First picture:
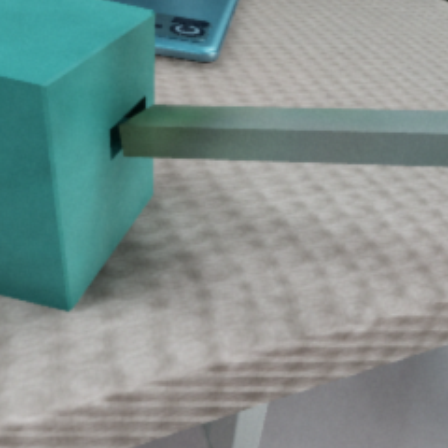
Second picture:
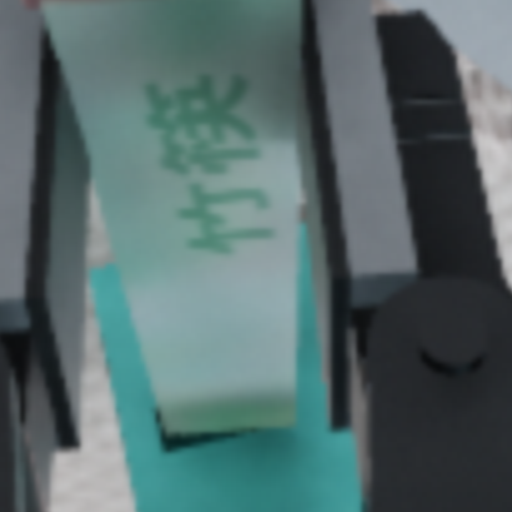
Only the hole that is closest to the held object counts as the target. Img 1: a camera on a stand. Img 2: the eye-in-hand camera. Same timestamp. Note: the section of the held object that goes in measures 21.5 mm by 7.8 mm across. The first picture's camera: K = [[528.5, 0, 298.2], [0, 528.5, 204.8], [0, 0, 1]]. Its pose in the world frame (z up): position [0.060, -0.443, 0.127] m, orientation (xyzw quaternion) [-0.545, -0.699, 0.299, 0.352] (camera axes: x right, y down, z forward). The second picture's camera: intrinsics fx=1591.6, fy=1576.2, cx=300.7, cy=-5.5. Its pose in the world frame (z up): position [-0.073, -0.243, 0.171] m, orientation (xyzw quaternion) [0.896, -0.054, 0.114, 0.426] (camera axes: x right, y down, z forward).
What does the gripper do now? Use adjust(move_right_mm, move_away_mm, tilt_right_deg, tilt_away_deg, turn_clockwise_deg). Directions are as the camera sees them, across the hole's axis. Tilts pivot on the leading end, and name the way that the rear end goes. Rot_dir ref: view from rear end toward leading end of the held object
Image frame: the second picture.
adjust(-1.1, 0.3, 1, 12, -10)
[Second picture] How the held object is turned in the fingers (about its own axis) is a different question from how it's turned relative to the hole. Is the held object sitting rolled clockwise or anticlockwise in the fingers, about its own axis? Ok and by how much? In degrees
0°
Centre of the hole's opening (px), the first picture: (129, 126)
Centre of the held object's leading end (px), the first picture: (138, 129)
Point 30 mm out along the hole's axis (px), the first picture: (241, 151)
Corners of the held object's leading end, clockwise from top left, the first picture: (118, 125), (152, 104), (155, 131), (123, 156)
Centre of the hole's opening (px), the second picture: (223, 414)
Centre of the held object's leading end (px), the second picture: (229, 407)
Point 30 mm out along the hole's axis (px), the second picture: (215, 332)
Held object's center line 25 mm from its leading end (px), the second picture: (224, 370)
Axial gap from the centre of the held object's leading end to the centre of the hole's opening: 3.0 mm
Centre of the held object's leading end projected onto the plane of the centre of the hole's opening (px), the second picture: (230, 415)
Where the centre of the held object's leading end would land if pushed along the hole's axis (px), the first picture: (127, 126)
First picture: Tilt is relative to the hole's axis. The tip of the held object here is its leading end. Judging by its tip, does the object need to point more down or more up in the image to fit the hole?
up
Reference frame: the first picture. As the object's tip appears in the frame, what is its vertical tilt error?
Tip tilted down
